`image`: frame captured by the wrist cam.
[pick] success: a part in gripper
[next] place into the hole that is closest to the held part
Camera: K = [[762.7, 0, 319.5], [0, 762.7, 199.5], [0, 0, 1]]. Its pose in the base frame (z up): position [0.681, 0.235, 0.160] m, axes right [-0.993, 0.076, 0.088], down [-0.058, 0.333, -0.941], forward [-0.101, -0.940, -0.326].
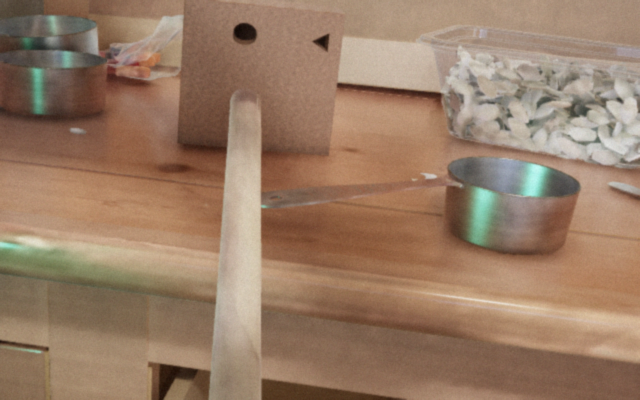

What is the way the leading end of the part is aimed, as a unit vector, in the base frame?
[0.02, -0.96, 0.29]
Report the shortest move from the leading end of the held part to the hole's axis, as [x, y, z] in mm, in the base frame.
[3.1, 0.0, 4.4]
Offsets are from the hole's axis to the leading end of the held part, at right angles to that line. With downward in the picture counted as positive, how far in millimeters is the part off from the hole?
+4.6 mm
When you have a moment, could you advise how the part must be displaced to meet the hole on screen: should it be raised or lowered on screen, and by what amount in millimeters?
Raised, 4.6 mm
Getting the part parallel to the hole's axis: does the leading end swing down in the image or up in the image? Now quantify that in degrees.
down, 17°
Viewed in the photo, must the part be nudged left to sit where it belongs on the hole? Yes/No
Yes
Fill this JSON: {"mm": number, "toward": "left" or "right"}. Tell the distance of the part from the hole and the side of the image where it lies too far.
{"mm": 2.7, "toward": "right"}
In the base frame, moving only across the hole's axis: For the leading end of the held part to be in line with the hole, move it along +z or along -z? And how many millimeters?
+z, 4.4 mm
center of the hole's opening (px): (244, 34)
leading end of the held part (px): (245, 98)
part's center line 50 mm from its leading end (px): (243, 170)
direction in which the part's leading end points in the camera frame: [-0.06, -0.59, 0.81]
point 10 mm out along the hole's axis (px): (244, 36)
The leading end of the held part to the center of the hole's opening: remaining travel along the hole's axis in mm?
Unclear when looking along the axis: probably 133 to 179 mm. A side view would help.
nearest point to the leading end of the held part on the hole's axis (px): (237, 86)
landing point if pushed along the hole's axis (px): (249, 42)
